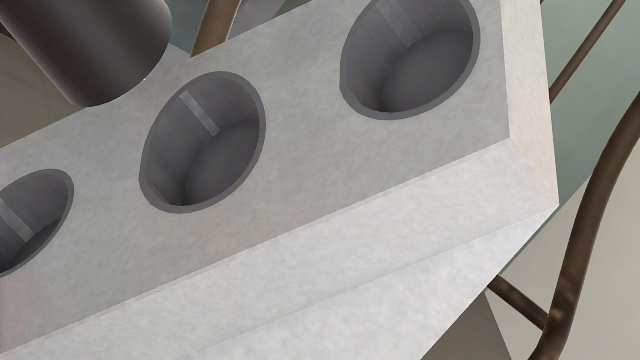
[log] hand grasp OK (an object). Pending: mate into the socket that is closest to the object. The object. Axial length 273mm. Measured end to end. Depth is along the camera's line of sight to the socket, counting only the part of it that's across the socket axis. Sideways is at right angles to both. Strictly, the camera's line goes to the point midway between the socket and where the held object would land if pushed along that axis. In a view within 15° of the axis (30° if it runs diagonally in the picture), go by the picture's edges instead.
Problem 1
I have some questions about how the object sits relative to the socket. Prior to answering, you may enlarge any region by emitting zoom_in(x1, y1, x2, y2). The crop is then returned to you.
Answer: zoom_in(0, 0, 330, 330)
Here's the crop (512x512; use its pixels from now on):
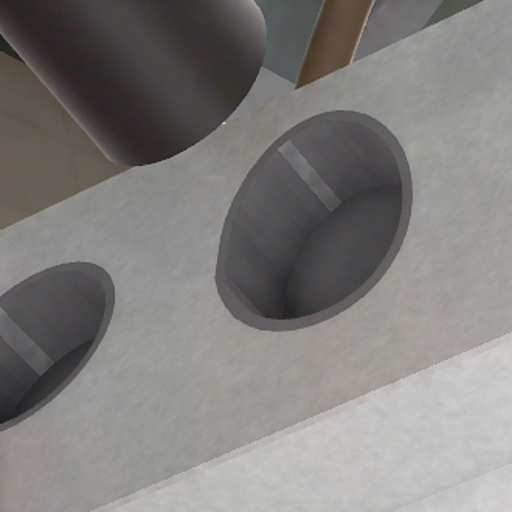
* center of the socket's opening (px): (314, 216)
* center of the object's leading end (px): (188, 80)
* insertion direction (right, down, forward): [0.52, 0.64, 0.57]
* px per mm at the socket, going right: 6.7
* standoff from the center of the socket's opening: 25.5 mm
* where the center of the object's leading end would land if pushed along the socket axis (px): (285, 194)

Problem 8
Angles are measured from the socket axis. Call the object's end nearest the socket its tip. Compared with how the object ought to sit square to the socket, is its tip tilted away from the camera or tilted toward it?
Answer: Toward it

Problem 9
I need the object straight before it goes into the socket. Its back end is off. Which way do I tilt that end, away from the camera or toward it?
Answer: Toward the camera.

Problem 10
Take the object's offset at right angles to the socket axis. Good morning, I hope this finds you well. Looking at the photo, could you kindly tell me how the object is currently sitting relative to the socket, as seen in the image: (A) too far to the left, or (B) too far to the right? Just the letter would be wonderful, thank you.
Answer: A

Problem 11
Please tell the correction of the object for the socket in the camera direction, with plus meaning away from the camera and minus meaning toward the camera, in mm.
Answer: -10.3 mm

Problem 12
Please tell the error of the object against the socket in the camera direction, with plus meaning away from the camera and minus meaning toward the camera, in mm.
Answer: +10.3 mm
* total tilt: 7°
